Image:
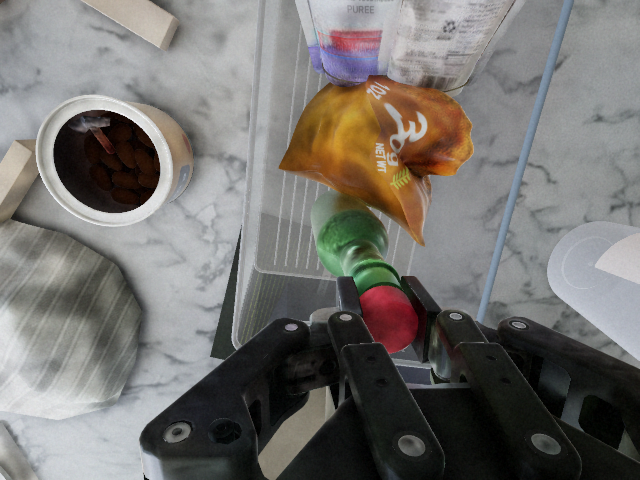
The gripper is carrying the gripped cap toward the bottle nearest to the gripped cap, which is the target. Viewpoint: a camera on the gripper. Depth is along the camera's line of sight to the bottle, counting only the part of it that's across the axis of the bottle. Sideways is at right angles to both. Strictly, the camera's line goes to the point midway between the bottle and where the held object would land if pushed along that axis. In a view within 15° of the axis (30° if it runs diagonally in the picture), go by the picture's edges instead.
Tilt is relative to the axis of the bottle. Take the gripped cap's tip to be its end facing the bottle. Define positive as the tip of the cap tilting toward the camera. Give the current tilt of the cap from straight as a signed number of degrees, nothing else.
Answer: 3.8
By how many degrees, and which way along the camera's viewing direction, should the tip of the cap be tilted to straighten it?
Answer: 3.8° away from the camera
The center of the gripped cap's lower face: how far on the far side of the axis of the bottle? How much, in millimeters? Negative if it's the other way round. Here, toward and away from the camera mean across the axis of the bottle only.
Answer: +0.5
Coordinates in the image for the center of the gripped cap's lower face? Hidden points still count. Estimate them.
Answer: [381, 310]
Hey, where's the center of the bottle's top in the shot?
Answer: [383, 304]
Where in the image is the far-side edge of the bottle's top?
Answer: [392, 324]
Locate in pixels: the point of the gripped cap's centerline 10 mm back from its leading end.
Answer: [387, 324]
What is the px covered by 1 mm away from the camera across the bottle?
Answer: 2.1
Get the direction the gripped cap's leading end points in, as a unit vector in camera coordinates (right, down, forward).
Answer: [-0.06, -0.35, 0.93]
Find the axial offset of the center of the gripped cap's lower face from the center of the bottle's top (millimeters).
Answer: 3.2 mm
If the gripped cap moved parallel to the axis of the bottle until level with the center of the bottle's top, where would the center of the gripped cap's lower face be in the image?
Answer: [380, 307]
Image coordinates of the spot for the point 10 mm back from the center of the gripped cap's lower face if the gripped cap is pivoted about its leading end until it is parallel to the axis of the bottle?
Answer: [387, 322]
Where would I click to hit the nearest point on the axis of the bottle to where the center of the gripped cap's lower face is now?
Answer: [384, 308]
